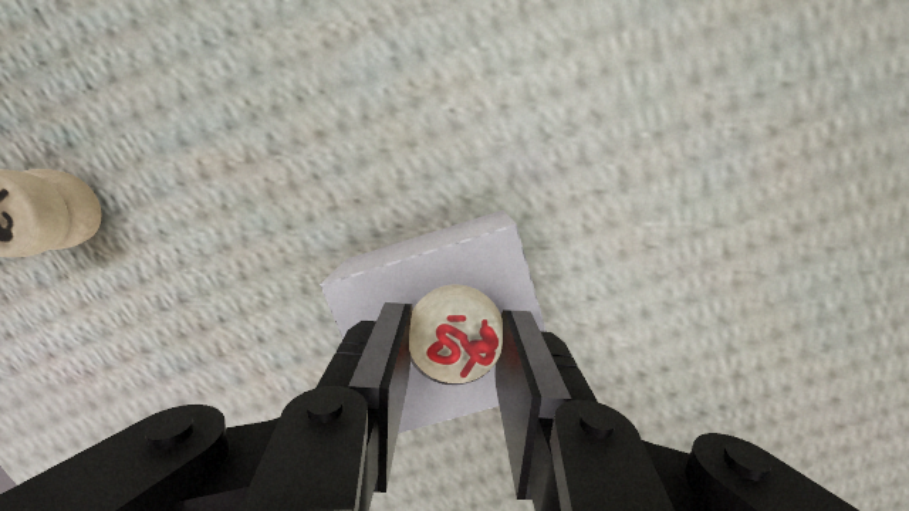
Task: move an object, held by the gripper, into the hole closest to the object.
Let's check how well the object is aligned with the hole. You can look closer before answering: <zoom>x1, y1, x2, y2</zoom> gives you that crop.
<zoom>340, 210, 550, 420</zoom>
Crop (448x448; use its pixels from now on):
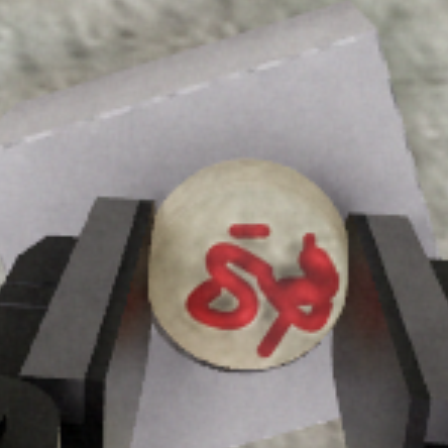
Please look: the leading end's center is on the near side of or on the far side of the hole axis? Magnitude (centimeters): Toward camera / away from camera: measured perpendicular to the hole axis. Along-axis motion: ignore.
0.6 cm to the near side
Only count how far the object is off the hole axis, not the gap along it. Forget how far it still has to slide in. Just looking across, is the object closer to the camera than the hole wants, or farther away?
closer
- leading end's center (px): (247, 244)
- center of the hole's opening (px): (243, 281)
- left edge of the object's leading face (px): (153, 244)
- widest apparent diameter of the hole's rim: 208 px
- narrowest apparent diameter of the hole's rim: 189 px
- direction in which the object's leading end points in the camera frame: [0.00, -0.24, 0.97]
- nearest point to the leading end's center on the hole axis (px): (243, 287)
